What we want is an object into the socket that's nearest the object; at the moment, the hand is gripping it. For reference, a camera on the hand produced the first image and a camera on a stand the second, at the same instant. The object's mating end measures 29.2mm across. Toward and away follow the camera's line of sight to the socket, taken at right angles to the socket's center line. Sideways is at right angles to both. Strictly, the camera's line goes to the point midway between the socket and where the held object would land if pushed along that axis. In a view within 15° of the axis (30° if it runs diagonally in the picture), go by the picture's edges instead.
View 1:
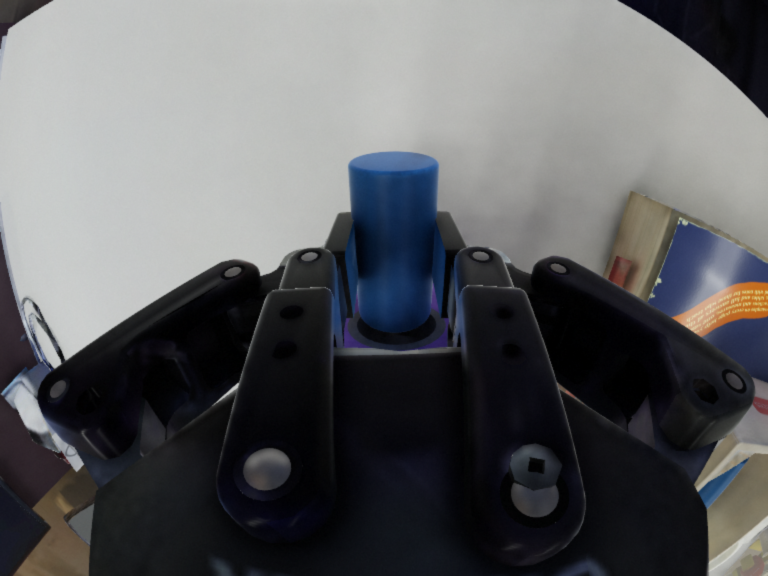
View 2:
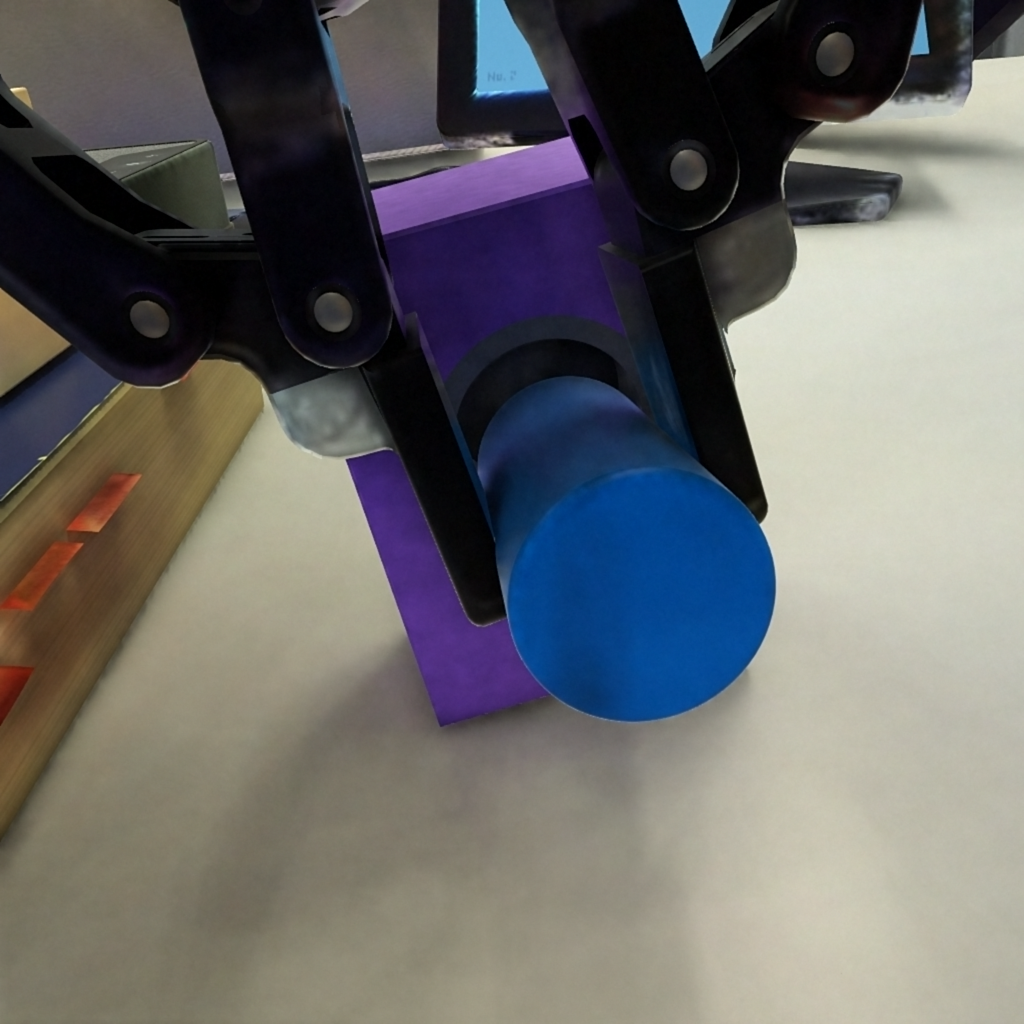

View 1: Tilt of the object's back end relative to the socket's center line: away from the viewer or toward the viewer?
Toward
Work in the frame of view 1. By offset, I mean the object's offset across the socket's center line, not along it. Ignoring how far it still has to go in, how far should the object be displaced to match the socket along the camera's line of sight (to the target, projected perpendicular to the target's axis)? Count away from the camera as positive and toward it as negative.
-4.8 mm
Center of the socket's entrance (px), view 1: (396, 323)
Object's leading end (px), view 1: (394, 309)
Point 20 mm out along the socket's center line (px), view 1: (395, 276)
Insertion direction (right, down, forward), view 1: [0.03, 0.92, 0.40]
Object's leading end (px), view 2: (565, 463)
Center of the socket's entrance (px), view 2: (549, 431)
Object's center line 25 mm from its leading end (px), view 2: (590, 506)
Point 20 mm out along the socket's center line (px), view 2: (576, 484)
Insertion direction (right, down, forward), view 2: [-0.16, -0.46, 0.87]
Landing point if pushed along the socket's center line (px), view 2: (561, 454)
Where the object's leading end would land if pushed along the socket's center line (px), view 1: (395, 317)
